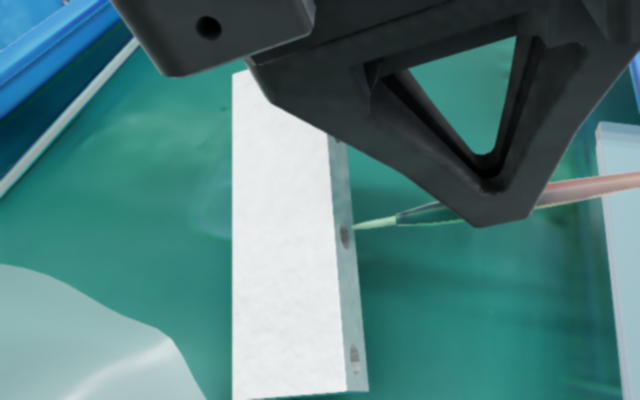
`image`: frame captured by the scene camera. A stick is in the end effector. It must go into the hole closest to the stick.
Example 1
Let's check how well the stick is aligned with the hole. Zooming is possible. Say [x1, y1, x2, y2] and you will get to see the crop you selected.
[320, 160, 450, 290]
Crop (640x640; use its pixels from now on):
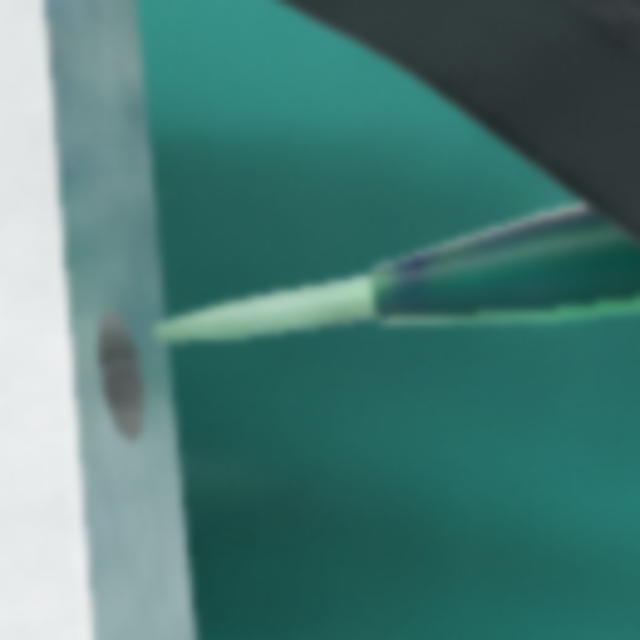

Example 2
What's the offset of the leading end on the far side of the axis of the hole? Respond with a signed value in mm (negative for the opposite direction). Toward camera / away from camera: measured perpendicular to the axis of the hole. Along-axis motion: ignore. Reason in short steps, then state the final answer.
Leading end at (157, 332), hole at (121, 375)
Gap along the axis ≈ 2.2 mm
Pushed straight in, it lands at (121, 339)
Its miss has a component of 7.5 px away from the camera
Scale that way ≈ 5.16 px/mm
Offset = 7.5 / 5.16 = 1.5 mm
So: 1.5

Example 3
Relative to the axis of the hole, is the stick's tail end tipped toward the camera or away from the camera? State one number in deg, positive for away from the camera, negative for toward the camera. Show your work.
If it were straight, the stick would be seen about 74° from end-on
It's seen about 75° from end-on
Its tail end leans 75 - 74 = 1° away from the camera, so its leading end points toward the camera
So: 1

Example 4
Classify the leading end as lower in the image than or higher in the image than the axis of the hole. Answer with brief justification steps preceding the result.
Leading end at (157, 332), hole at (121, 375)
Gap along the axis ≈ 2.2 mm
Pushed straight in, it lands at (121, 339)
Its miss has a component of 35.0 px up in the image
Scale that way ≈ 17.35 px/mm
Offset = 35.0 / 17.35 = 2.0 mm
So: higher

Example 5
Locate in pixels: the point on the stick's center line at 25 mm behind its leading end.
(592, 259)

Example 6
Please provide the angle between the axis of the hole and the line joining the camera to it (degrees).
73 degrees

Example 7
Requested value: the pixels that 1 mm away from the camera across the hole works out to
5.2

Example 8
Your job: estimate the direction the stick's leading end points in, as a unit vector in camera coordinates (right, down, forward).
[-0.93, 0.18, 0.31]

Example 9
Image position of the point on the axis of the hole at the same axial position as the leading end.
(156, 368)
